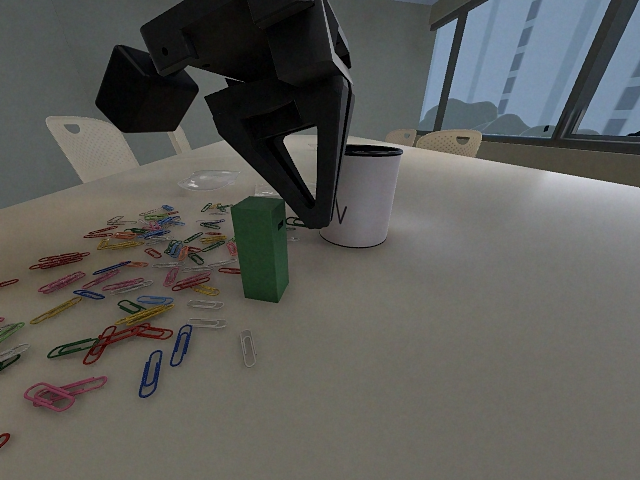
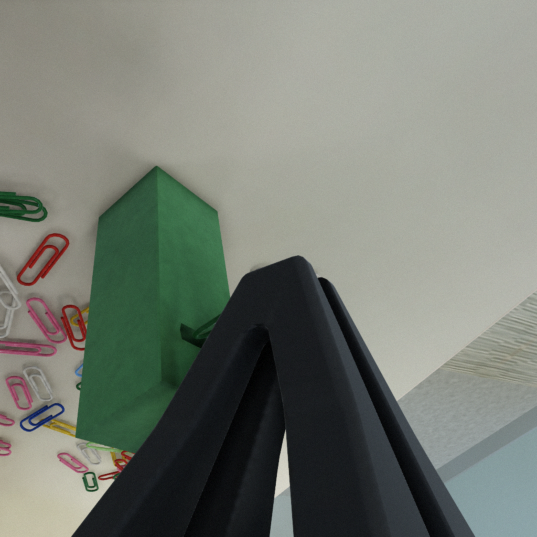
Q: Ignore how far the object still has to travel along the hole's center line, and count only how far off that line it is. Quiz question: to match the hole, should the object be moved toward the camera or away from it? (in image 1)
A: Toward it
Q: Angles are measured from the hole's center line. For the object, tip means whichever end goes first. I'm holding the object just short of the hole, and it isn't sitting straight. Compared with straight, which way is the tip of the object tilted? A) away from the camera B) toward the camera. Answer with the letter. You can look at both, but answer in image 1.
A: A
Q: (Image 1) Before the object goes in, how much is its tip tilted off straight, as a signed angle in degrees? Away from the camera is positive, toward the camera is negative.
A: +2°
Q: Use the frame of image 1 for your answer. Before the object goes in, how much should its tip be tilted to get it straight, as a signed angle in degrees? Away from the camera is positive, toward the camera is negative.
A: -2°
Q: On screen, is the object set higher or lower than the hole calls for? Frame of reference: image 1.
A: higher
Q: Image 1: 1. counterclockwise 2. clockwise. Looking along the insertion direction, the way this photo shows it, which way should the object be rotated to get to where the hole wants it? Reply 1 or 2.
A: 2
